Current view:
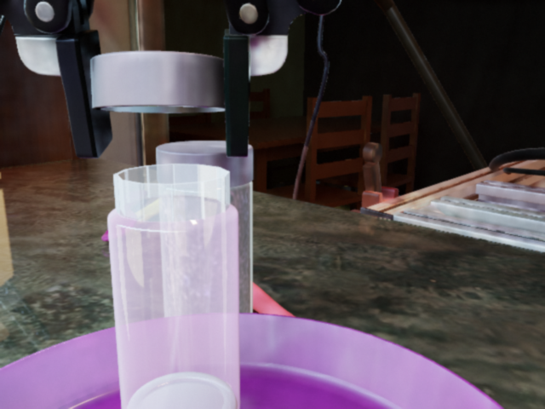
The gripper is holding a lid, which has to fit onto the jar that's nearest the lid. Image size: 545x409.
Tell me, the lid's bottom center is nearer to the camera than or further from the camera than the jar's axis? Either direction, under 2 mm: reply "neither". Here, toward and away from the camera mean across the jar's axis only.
Further

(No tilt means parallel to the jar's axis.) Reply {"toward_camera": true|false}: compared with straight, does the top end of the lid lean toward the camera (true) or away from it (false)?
{"toward_camera": false}

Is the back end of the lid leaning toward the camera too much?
No

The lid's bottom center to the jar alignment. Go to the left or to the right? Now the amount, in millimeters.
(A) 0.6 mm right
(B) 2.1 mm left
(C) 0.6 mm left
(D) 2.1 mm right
D

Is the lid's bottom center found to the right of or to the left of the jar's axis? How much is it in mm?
Left, 2.1 mm

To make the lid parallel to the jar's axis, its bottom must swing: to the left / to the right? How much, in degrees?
Right, 1°
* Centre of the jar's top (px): (172, 173)
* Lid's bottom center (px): (163, 109)
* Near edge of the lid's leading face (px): (162, 105)
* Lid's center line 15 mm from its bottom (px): (161, 61)
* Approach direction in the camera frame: [-0.01, 0.97, 0.24]
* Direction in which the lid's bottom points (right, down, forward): [0.00, 0.99, 0.13]
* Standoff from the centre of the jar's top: 20.0 mm
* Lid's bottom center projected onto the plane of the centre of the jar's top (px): (165, 171)
